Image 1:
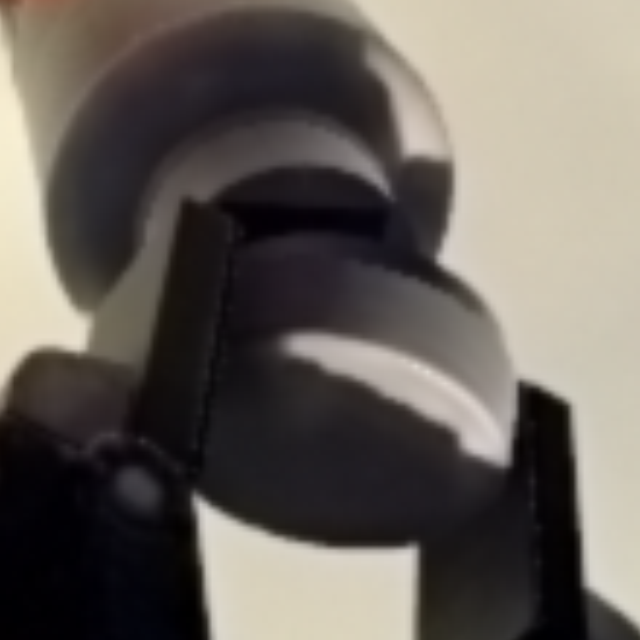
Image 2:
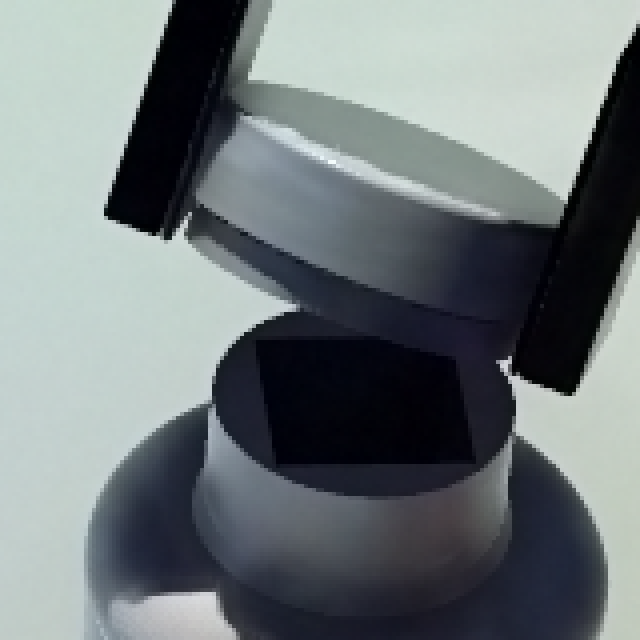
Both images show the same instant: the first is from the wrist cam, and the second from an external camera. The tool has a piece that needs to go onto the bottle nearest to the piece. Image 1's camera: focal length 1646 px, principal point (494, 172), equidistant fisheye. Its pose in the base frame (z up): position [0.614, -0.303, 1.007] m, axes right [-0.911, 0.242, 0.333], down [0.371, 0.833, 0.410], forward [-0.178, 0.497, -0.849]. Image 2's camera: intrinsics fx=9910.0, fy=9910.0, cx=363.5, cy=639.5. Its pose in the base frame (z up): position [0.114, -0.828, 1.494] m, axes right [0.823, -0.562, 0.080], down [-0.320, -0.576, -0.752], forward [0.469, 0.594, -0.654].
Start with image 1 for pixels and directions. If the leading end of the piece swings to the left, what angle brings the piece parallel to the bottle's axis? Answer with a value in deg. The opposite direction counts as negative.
30
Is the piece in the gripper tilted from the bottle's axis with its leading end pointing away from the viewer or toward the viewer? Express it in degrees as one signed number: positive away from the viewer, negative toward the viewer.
-10
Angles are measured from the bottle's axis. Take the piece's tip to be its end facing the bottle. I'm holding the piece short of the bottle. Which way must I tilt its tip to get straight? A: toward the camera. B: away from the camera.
B
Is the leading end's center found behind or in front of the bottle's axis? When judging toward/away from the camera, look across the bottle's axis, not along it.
behind
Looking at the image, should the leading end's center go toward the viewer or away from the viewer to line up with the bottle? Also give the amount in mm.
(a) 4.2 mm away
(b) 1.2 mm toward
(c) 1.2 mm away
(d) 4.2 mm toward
b
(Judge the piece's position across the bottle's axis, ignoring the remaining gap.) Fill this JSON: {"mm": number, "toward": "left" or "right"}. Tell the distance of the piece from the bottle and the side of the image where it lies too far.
{"mm": 2.6, "toward": "right"}
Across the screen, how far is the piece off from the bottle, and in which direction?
2.6 mm to the right
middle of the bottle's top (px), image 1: (292, 284)
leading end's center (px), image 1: (346, 342)
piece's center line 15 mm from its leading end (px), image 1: (324, 448)
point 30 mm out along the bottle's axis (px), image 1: (358, 416)
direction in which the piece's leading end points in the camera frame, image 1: [0.10, -0.69, 0.71]
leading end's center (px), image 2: (348, 292)
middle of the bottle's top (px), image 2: (364, 399)
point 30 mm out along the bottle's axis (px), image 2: (387, 174)
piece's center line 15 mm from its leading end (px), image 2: (399, 158)
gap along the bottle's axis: 14.8 mm
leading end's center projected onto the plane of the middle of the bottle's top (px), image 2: (337, 402)
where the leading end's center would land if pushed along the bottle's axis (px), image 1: (315, 282)
